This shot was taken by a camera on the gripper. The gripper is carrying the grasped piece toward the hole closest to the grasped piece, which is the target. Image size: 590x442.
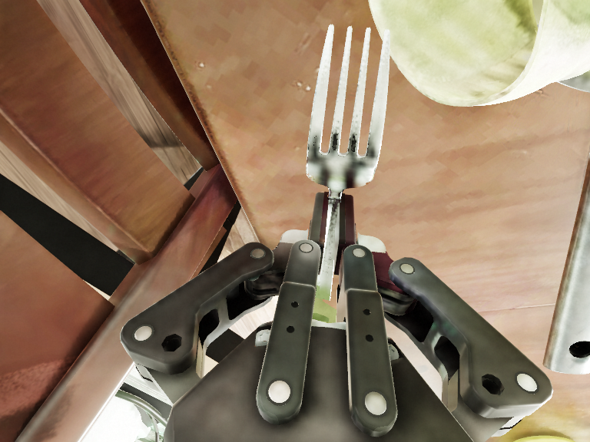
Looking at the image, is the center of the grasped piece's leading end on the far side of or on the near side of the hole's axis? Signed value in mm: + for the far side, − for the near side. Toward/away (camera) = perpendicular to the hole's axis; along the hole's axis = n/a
0

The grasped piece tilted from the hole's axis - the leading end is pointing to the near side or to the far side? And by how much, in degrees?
15° to the far side

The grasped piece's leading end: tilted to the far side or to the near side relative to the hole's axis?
Far side

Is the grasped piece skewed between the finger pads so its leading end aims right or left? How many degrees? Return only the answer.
0°

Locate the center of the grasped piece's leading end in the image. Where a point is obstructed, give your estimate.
[317, 297]

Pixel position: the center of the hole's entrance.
[315, 316]

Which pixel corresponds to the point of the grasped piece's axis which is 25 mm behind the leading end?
[320, 282]

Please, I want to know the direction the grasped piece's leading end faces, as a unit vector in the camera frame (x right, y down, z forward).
[-0.01, 0.60, 0.80]

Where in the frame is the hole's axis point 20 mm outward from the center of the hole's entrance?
[317, 300]

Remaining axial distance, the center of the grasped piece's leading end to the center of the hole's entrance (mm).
23 mm

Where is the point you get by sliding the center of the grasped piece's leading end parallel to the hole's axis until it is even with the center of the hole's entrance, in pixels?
[315, 316]

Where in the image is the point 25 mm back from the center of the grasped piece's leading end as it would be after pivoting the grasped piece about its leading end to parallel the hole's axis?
[321, 274]

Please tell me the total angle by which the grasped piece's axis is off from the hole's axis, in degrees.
15
